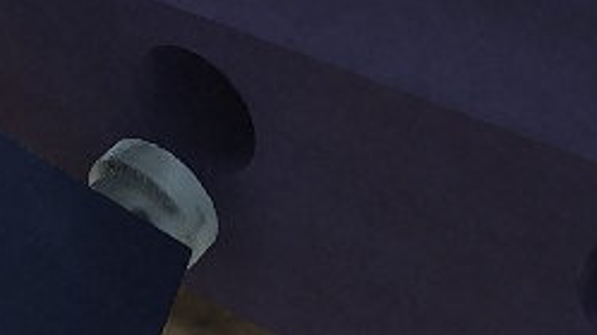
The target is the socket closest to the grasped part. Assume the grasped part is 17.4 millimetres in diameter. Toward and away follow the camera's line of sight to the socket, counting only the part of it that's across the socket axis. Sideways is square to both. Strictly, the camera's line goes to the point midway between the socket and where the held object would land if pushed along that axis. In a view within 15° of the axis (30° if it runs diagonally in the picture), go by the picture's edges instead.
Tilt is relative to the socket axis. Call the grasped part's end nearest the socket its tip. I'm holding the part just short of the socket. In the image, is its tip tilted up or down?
Up
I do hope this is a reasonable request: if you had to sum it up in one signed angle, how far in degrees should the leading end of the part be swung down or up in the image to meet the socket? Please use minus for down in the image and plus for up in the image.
-2°
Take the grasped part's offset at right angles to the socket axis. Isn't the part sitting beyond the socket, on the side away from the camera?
Yes
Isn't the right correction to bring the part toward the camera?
Yes
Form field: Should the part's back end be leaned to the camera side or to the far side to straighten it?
The back end should be leaned 4° to the camera side.
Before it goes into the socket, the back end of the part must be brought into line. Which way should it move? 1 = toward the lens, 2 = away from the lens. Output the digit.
1
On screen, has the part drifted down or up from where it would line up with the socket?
Down
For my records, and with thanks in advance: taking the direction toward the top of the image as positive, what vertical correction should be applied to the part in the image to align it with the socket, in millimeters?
+5.1 mm
